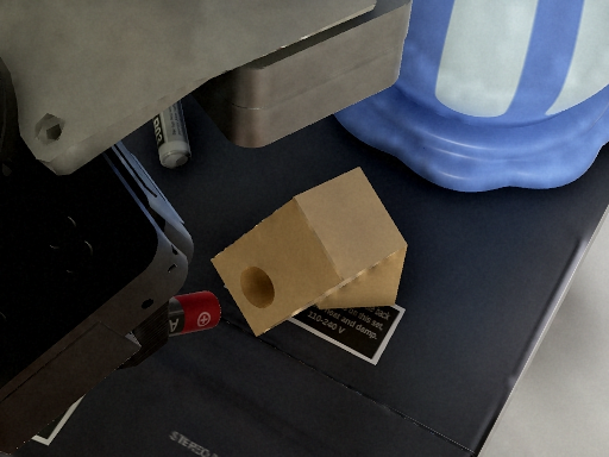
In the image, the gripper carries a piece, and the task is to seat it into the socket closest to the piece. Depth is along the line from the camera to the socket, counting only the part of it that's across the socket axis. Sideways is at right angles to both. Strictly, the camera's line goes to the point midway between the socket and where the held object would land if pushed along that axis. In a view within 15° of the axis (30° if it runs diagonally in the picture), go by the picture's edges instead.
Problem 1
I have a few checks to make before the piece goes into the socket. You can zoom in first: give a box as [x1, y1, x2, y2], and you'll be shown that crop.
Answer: [110, 200, 300, 390]
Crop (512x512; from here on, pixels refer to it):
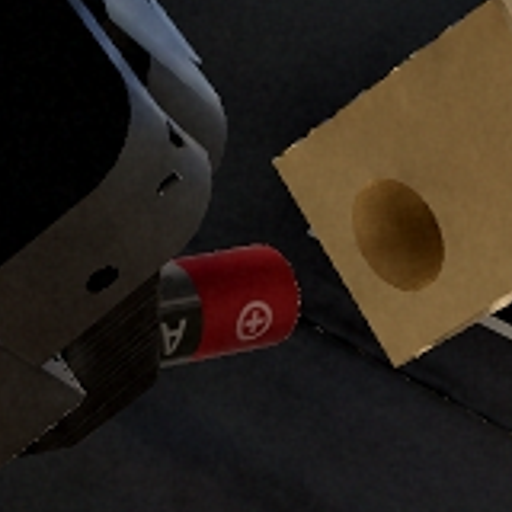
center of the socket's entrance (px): (397, 235)
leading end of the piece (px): (279, 292)
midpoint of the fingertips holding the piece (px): (58, 336)
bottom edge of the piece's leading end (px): (293, 338)
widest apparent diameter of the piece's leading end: 97 px
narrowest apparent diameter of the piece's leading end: 60 px
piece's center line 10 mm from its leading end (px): (201, 306)
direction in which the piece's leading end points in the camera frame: [0.72, -0.10, 0.68]
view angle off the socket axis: 47 degrees
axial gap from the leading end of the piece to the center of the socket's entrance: 19 mm
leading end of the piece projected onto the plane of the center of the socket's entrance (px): (398, 229)

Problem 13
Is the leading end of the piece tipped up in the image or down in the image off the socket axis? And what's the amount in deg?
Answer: down, 13 degrees

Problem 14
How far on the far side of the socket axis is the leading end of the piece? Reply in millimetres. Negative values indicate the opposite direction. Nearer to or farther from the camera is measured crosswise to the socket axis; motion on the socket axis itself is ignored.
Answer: 0
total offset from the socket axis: 1 mm
